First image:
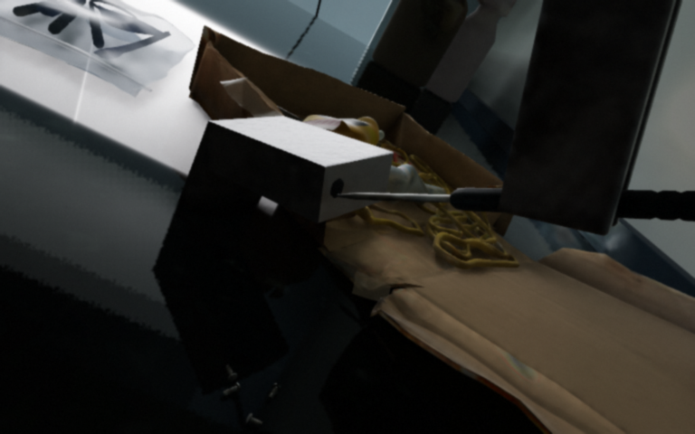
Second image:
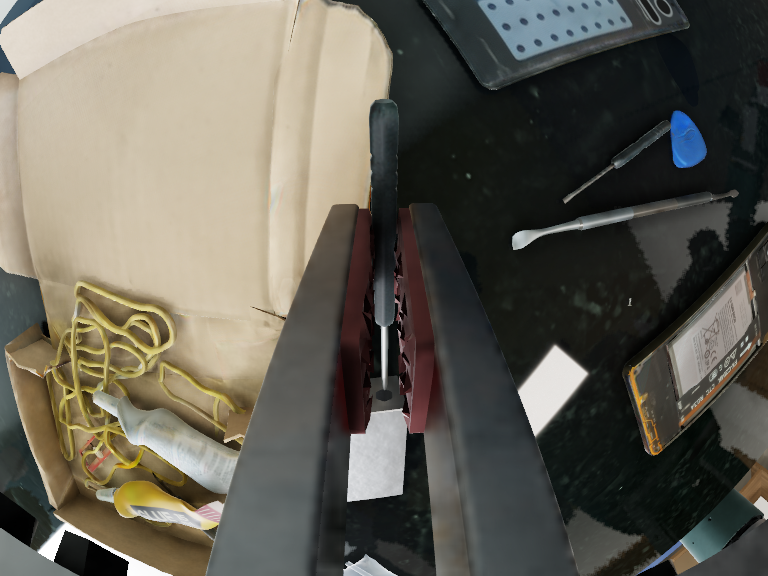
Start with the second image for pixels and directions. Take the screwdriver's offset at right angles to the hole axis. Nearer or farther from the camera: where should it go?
nearer
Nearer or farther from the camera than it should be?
farther
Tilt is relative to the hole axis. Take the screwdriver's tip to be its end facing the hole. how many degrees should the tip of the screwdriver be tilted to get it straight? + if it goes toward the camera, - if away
+18°
